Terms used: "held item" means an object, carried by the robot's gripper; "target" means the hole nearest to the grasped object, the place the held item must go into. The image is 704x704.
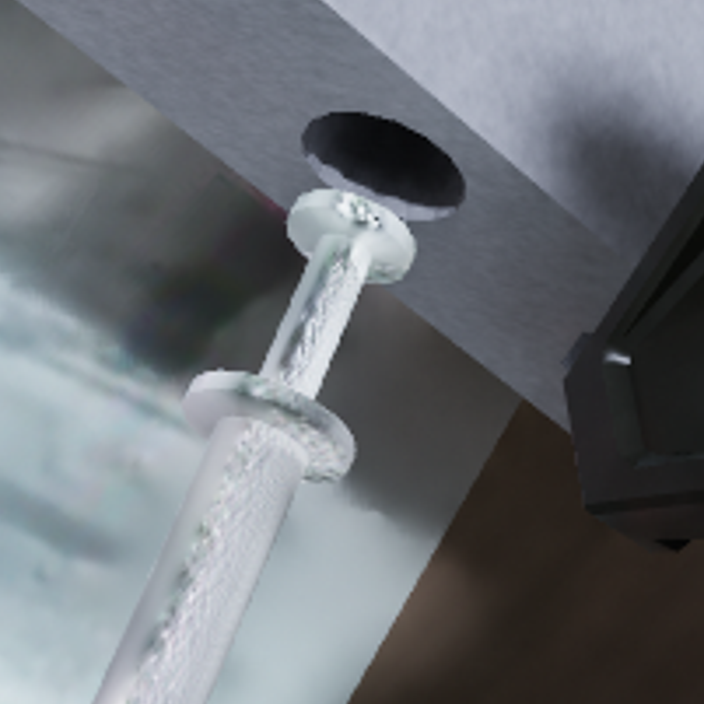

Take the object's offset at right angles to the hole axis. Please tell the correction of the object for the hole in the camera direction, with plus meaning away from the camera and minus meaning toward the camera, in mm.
+4 mm

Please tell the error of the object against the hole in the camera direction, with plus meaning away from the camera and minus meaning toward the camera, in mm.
-4 mm

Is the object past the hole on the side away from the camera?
No
